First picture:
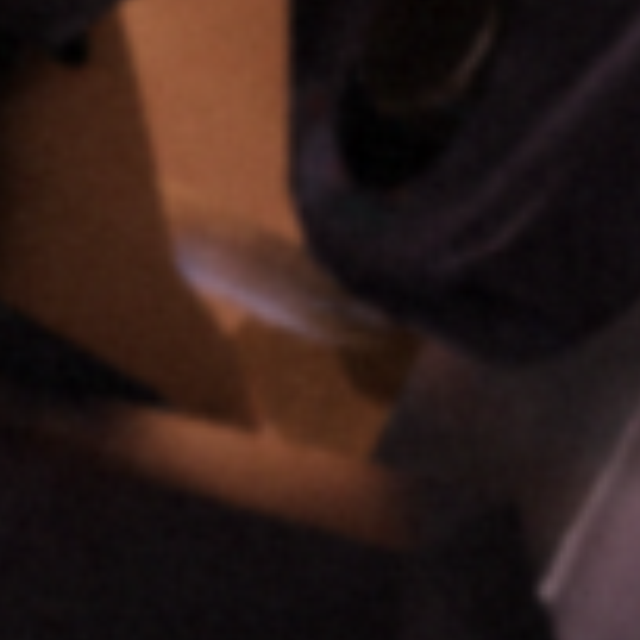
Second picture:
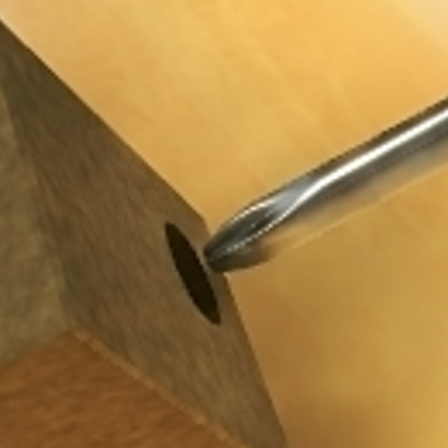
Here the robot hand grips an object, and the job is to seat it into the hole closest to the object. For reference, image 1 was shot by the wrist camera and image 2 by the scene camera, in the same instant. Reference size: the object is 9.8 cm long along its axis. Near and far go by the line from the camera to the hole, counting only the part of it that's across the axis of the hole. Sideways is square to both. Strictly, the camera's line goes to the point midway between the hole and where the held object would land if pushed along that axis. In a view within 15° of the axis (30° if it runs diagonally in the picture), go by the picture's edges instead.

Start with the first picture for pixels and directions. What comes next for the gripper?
It's lined up and straight, so slide it straight in.
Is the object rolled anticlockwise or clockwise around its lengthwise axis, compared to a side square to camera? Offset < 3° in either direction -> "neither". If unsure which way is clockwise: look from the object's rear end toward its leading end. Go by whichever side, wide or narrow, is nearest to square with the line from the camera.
Clockwise
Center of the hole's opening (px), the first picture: [401, 328]
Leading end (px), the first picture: [384, 325]
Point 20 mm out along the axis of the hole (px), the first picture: [218, 238]
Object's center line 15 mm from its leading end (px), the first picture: [246, 262]
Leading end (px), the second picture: [208, 261]
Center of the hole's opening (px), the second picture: [192, 273]
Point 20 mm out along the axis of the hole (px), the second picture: [359, 190]
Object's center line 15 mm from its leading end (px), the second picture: [331, 195]
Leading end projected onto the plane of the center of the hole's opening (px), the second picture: [190, 270]
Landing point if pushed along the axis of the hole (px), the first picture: [403, 334]
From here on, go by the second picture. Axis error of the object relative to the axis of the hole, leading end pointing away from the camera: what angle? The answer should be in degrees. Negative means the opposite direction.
0
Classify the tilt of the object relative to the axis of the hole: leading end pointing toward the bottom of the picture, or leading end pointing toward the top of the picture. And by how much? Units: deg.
Down, 1°
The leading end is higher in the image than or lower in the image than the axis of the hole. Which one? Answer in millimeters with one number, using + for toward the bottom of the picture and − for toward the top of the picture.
-0.5
